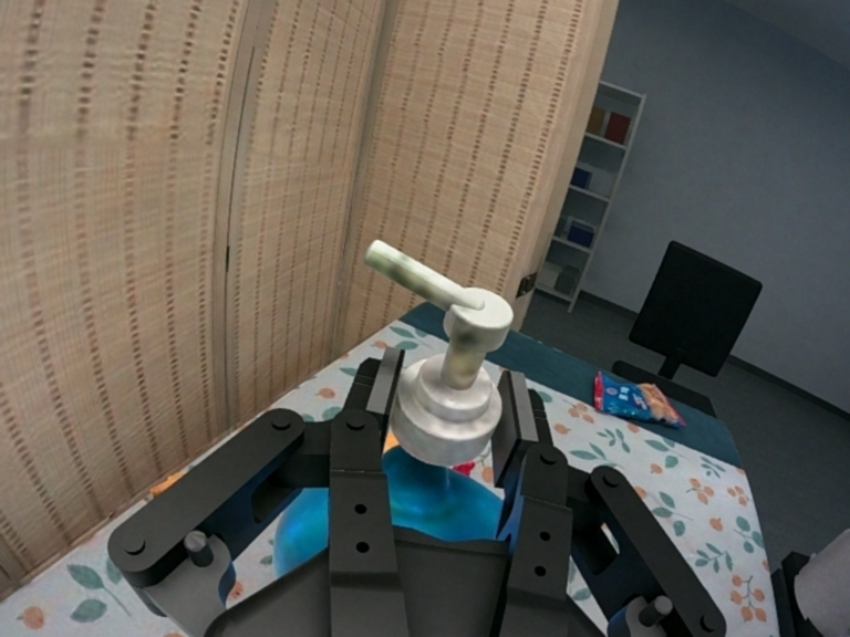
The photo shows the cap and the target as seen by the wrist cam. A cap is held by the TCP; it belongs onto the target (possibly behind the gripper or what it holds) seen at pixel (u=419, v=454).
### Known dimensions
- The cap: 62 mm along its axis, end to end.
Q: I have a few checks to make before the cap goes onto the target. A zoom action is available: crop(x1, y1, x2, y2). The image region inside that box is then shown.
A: crop(340, 310, 530, 500)
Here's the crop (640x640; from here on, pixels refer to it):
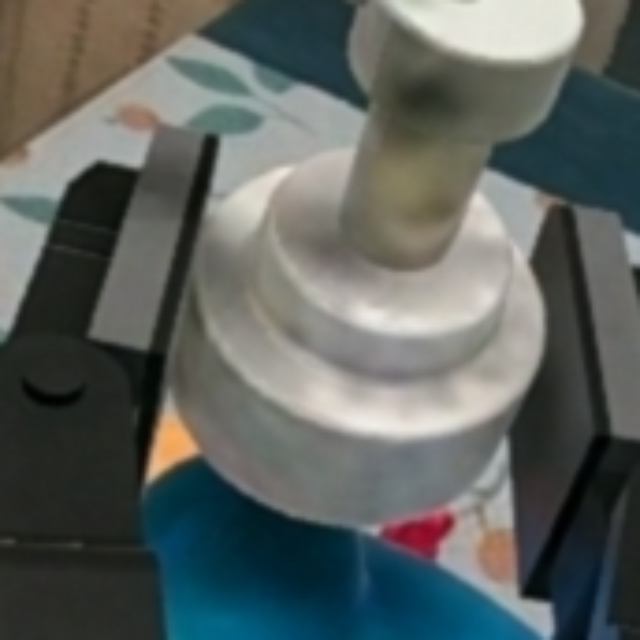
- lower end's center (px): [337, 385]
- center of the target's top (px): [266, 486]
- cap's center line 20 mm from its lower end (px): [383, 260]
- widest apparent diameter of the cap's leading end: 343 px
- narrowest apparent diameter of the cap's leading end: 263 px
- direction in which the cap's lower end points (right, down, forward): [-0.20, 0.77, 0.61]
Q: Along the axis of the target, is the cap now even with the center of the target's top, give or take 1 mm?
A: no
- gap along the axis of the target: 17 mm
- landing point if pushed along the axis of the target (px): [297, 495]
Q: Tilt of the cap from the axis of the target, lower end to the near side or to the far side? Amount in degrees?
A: far side, 12°
